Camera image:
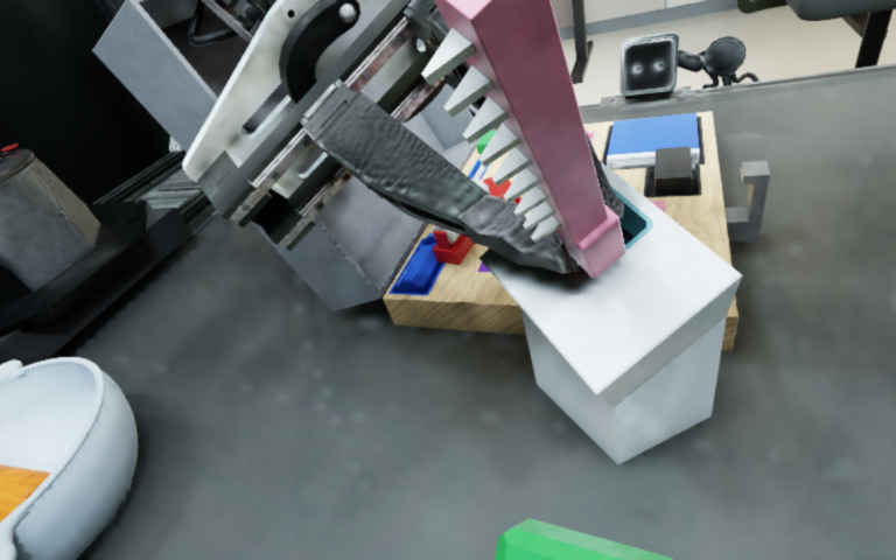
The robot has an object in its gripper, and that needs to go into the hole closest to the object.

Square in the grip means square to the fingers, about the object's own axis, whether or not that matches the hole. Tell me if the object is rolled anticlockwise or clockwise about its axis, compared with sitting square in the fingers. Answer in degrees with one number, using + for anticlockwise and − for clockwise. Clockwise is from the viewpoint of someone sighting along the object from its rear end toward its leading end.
-5.2
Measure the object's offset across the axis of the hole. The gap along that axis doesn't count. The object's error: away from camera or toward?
Toward the camera.
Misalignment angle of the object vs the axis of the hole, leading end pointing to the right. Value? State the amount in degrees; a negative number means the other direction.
-0.6
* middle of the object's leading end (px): x=594, y=250
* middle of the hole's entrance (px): x=606, y=223
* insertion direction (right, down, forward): [0.41, 0.30, 0.86]
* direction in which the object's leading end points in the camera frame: [0.40, 0.29, 0.87]
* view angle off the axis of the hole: 25.1°
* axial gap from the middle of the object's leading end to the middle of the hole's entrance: 2.2 mm
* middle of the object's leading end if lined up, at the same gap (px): x=605, y=220
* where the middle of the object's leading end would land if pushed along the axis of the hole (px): x=595, y=252
